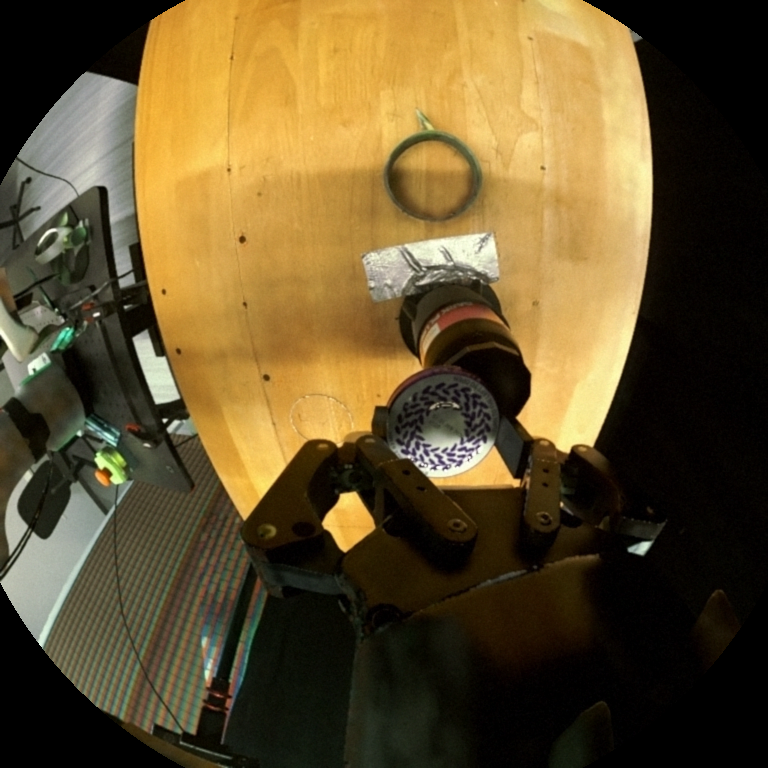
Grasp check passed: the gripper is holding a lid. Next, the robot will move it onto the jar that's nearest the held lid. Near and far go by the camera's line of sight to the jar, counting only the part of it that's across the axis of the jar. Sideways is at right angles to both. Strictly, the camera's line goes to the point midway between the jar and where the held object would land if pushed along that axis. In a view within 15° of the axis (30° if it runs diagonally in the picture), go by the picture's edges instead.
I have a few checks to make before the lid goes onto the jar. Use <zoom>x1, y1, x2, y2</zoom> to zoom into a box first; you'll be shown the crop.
<zoom>310, 190, 660, 540</zoom>
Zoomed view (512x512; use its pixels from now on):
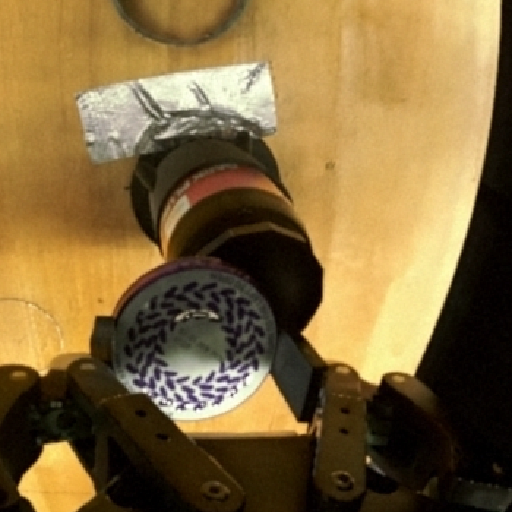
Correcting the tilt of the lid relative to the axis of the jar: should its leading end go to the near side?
yes
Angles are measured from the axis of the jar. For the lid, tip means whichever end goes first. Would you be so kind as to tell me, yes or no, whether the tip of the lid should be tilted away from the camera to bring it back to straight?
No
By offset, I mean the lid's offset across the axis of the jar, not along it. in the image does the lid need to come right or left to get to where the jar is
right
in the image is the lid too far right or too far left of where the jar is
too far left
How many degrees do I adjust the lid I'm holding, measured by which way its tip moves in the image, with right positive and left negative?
7°
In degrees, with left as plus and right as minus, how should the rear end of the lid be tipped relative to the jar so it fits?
+7°
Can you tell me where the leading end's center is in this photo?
(192, 340)
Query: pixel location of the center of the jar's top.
(257, 297)
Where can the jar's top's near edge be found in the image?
(241, 233)
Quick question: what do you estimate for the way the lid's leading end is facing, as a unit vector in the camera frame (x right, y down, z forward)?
[0.02, -0.30, 0.95]
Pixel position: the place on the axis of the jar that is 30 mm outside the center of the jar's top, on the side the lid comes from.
(276, 342)
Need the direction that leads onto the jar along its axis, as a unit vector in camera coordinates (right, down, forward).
[0.06, -0.50, 0.86]
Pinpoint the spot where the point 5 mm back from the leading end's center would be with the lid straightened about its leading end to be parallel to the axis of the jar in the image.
(193, 348)
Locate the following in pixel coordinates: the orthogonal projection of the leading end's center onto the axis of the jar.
(265, 316)
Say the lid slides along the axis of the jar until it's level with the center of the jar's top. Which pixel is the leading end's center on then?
(189, 319)
